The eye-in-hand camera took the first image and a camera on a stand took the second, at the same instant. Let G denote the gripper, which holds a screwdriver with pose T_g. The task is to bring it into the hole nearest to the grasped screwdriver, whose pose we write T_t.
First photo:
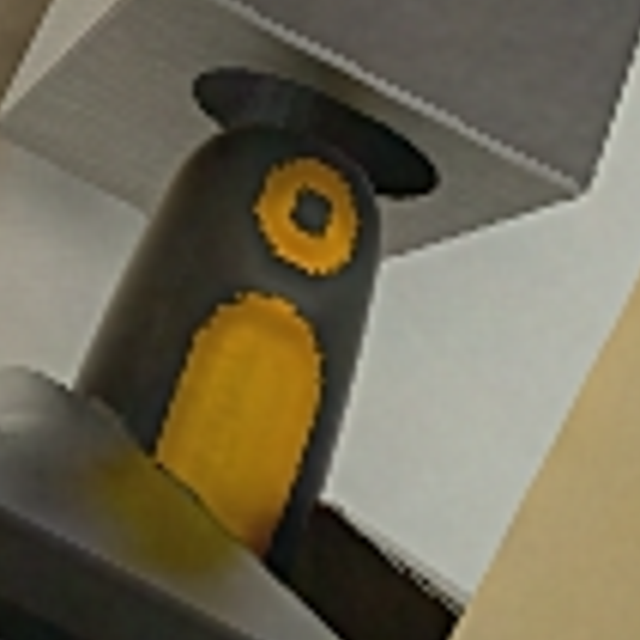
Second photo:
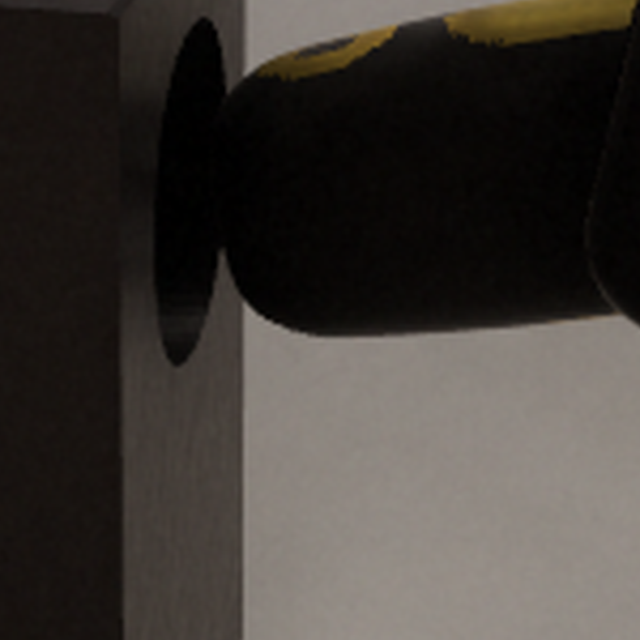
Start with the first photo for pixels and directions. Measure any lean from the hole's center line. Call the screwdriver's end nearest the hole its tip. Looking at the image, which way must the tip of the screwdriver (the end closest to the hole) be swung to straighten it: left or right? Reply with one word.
right
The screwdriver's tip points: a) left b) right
a
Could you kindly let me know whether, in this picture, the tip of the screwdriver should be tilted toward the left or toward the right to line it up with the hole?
The tip should be tilted toward the right.
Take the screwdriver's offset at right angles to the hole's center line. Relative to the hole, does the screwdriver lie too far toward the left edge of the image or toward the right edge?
It lies too far toward the left edge.
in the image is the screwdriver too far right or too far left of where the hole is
too far left
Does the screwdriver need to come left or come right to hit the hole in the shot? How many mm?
Right, 0.6 mm
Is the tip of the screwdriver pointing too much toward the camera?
No
